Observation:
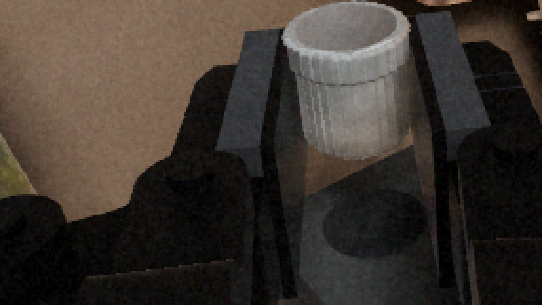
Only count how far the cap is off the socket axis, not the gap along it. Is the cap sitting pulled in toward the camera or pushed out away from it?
Pulled in toward the camera, 1.8 mm.

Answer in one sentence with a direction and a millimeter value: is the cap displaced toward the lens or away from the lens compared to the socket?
It is displaced 1.8 mm toward the lens.

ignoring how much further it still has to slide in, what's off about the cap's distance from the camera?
it's too close

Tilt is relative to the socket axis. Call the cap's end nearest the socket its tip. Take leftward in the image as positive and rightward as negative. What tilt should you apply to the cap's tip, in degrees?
-4°
